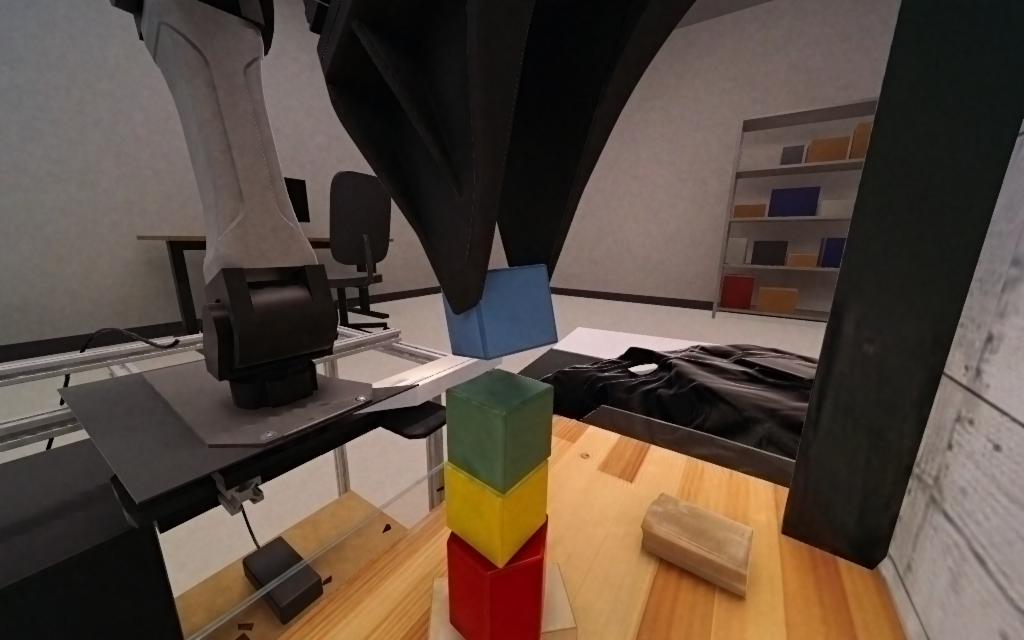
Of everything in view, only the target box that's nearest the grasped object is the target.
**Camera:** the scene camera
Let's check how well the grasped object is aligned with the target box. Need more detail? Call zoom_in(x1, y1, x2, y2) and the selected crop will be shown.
zoom_in(400, 260, 600, 460)
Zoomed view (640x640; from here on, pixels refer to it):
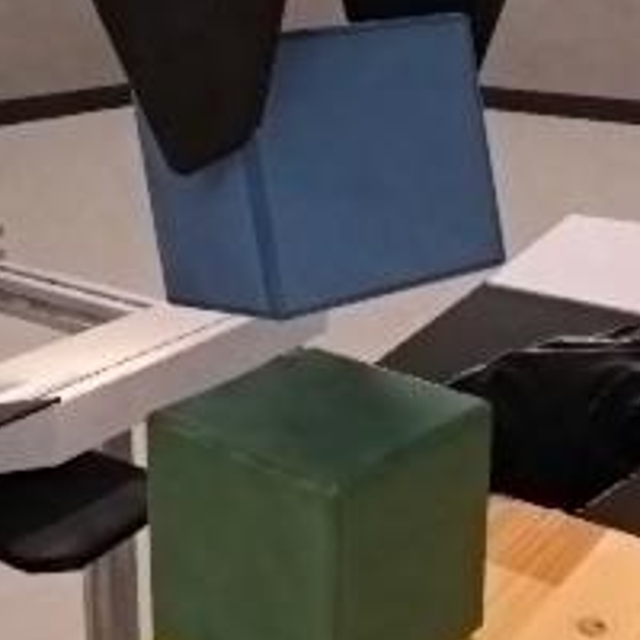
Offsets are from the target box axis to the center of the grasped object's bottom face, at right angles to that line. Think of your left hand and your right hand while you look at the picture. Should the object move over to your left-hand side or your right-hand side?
It should move over to the left-hand side.
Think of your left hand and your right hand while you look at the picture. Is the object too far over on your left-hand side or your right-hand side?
It's too far over on the right-hand side.
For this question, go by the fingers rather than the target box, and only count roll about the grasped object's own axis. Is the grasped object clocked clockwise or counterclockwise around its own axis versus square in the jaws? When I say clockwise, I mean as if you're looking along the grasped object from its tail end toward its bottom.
Clockwise
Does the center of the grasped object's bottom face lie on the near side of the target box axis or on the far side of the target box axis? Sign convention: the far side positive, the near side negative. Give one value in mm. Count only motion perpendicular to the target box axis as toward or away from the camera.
1.5
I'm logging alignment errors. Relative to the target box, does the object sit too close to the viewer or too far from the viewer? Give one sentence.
It sits too far from the viewer.
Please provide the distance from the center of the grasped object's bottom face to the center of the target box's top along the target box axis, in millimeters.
13.7 mm
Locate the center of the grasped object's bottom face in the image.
(330, 287)
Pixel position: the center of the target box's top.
(323, 405)
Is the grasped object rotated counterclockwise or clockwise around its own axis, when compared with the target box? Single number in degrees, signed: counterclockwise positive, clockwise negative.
-19
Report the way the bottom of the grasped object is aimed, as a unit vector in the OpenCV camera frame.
[0.16, 0.99, 0.05]
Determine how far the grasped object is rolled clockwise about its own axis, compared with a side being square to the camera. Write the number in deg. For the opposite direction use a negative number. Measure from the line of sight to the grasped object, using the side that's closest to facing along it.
-27
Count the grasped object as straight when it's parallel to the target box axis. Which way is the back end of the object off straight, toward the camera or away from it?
Away from the camera, by 10°.
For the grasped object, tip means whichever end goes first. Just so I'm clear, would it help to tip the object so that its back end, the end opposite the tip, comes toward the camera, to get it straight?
Yes
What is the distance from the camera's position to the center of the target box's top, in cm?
13.0 cm
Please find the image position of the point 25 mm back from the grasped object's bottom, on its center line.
(293, 68)
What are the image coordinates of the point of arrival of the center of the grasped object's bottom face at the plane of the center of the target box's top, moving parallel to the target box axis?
(329, 400)
